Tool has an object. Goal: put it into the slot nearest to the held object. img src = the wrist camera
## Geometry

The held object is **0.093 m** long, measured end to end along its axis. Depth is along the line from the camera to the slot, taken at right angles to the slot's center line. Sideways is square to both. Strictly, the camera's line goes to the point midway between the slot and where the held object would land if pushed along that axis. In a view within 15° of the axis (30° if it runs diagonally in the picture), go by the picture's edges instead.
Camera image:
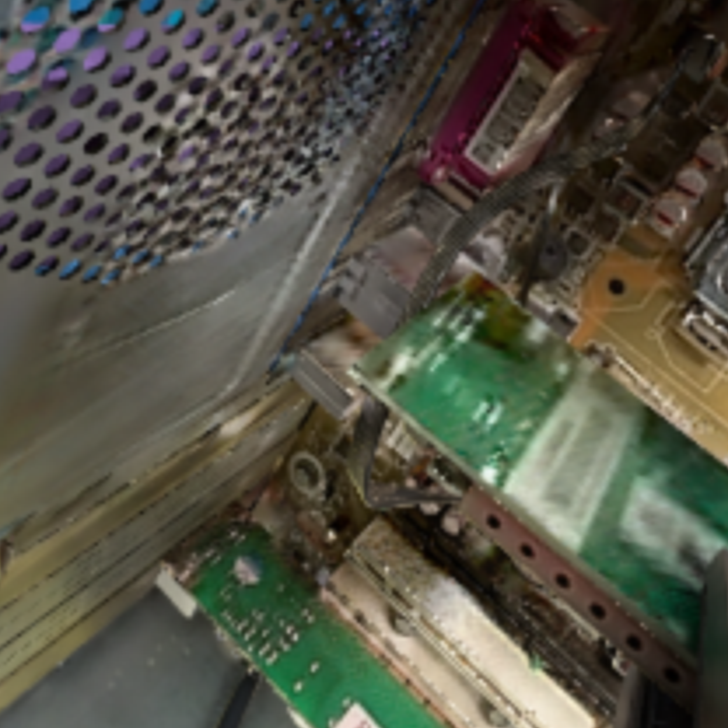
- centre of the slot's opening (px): (173, 141)
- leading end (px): (410, 327)
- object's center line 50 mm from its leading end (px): (643, 519)
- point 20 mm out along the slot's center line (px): (242, 201)
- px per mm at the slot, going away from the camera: 2.8
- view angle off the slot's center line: 58 degrees
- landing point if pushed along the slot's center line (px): (179, 127)

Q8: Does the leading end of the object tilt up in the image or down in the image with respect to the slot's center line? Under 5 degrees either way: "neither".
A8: neither

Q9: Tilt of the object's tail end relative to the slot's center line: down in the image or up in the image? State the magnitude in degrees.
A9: up, 1 degree

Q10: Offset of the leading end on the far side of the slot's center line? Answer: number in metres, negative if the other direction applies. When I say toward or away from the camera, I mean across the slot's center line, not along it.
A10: -0.0019

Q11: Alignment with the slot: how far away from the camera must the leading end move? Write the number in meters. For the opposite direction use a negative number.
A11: 0.0019
